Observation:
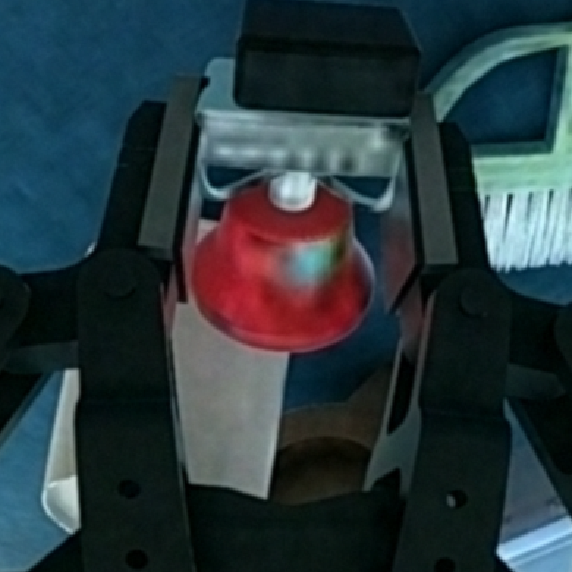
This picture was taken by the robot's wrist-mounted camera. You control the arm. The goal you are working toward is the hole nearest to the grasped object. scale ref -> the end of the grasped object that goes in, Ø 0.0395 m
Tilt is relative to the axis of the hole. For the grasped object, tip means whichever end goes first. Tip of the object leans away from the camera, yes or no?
Yes

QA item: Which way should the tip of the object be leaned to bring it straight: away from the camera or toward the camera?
The tip should be leaned 5° toward the camera.

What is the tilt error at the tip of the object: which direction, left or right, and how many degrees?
Left, 16°

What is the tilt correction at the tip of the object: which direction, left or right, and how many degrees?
Right, 16°

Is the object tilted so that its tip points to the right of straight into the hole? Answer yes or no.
no

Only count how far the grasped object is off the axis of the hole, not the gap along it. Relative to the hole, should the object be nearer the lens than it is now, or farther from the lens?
Farther

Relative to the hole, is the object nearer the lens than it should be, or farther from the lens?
Nearer

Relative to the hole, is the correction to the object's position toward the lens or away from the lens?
Away from the lens

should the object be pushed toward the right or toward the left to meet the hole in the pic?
toward the left

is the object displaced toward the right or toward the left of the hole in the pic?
toward the right

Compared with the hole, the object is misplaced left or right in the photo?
Right
